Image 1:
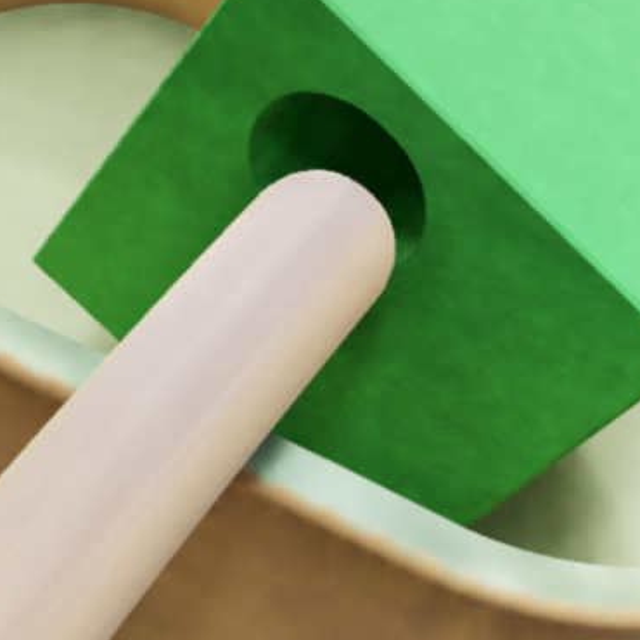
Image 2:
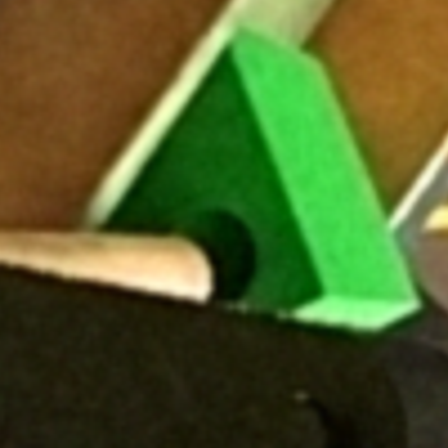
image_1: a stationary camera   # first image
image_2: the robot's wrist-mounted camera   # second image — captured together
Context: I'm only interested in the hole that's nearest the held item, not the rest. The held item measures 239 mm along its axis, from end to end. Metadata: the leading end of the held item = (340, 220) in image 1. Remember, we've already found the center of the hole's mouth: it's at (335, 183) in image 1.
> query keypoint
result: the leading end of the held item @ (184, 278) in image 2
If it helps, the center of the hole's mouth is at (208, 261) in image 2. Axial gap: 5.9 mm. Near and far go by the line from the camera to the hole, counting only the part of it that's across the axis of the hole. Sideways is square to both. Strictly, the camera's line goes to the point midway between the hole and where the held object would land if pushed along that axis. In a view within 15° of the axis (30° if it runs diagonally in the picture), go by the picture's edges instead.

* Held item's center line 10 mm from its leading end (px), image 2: (155, 279)
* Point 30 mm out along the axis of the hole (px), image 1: (176, 349)
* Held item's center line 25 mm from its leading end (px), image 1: (224, 364)
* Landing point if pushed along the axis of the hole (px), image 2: (200, 280)
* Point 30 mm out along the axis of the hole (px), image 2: (120, 248)
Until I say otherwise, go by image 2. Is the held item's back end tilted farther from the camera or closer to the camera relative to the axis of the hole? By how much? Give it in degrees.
0°
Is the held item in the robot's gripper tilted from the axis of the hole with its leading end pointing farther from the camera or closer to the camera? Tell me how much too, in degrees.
0°
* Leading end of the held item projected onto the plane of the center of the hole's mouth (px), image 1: (369, 189)
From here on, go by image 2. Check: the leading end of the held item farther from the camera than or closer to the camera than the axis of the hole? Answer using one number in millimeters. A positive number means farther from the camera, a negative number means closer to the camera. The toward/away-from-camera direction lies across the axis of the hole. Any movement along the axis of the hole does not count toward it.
1.1
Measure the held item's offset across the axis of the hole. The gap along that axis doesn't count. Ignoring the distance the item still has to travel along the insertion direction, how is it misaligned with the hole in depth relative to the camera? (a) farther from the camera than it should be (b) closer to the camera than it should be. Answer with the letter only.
a
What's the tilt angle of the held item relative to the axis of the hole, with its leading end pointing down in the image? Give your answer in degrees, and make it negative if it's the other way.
-5
